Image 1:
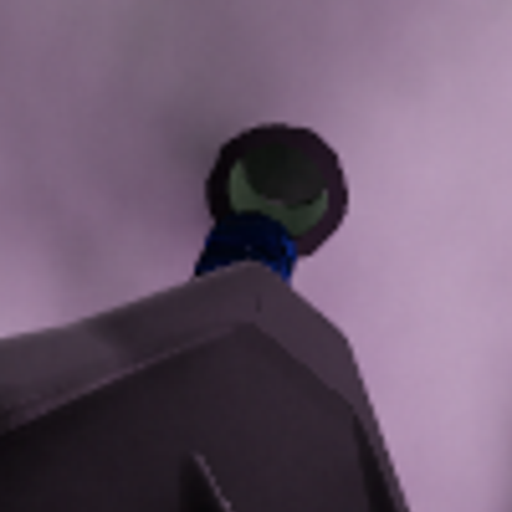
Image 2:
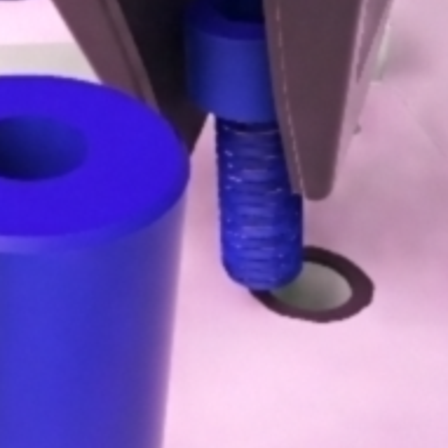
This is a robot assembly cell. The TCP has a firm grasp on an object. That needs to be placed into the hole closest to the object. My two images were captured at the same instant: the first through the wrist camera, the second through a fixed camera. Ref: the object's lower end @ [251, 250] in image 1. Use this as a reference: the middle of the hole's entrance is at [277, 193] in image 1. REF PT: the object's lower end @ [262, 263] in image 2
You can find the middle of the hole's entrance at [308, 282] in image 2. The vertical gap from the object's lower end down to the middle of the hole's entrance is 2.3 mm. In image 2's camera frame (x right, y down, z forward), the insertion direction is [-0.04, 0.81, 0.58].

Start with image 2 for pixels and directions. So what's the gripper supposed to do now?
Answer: Swing the object's tail end 7° to the right and 4° away from the viewer, pivoting on its leading end. Shift the object 4.7 mm to the right and 1.4 mm away from the viewer. Then push it straight in.
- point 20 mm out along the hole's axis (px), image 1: [246, 277]
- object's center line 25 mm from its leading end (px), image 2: [256, 34]
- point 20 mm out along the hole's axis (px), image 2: [340, 104]
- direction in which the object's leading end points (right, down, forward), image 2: [0.10, 0.79, 0.60]
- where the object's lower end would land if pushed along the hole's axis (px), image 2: [259, 282]
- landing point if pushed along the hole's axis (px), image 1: [254, 241]
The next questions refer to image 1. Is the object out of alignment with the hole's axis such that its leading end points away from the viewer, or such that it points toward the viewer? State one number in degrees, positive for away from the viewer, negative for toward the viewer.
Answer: -8
